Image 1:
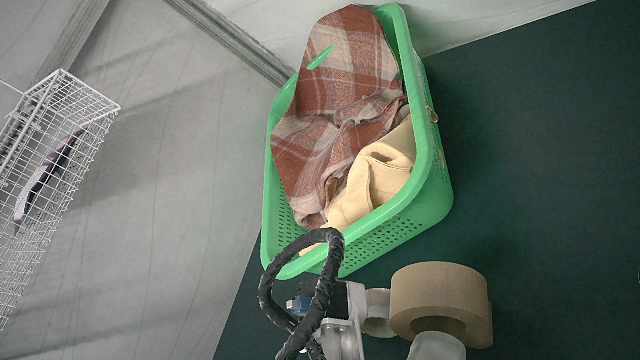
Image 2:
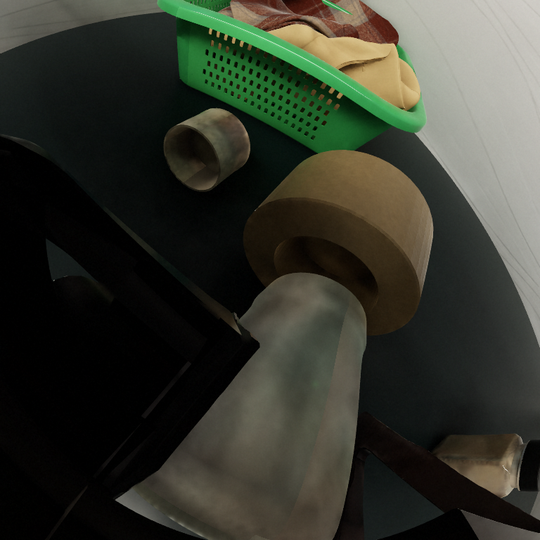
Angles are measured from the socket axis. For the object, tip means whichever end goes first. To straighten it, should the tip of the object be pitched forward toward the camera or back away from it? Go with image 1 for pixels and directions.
The tip should be pitched forward toward the camera.
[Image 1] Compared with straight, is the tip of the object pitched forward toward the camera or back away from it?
The tip is pitched back away from the camera.
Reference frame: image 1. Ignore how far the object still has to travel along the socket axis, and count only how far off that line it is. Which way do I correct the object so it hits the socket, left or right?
left
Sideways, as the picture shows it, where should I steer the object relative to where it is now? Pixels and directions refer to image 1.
Further left
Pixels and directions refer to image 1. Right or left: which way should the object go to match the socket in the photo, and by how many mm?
Left, 1.6 mm
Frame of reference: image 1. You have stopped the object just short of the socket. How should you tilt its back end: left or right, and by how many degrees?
Right, 10.0°
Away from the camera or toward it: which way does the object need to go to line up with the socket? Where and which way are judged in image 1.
away
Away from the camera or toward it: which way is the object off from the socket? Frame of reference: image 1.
toward
